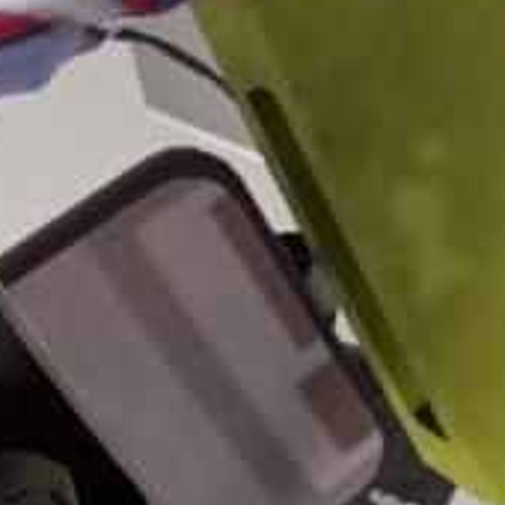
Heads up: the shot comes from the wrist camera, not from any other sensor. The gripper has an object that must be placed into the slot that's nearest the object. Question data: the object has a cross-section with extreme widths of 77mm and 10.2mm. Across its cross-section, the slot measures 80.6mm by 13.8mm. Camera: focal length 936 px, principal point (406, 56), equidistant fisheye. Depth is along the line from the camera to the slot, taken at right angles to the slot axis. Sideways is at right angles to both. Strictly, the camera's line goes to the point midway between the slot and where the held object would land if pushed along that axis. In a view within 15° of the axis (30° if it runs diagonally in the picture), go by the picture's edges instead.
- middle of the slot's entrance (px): (351, 279)
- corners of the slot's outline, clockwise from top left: (240, 83), (272, 90), (451, 446), (413, 420)
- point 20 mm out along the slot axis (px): (262, 341)
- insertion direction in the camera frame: [0.76, -0.47, 0.45]
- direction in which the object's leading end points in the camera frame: [0.75, -0.51, 0.42]
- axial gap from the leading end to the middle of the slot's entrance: 8.7 mm
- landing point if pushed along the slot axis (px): (350, 278)
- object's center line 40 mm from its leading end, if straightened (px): (127, 431)
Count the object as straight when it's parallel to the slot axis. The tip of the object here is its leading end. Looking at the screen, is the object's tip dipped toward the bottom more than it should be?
No
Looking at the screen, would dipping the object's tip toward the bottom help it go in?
Yes
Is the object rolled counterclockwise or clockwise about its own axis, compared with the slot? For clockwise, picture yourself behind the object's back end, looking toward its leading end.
counterclockwise
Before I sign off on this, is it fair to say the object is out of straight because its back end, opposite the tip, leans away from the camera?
Yes
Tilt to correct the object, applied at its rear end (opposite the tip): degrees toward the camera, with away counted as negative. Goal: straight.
2°
